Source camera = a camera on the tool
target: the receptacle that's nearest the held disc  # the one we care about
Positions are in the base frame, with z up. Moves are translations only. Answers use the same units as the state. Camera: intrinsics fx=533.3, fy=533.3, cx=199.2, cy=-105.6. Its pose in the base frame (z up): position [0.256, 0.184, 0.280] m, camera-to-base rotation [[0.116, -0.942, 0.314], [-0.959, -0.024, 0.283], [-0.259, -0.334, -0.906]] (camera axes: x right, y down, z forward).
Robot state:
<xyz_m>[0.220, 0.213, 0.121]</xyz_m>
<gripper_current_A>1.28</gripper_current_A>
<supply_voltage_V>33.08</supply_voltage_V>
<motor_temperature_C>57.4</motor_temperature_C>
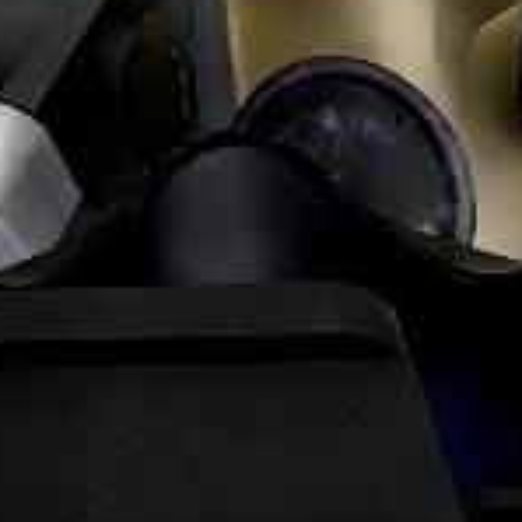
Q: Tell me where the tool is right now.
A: [0.220, 0.213, 0.121]
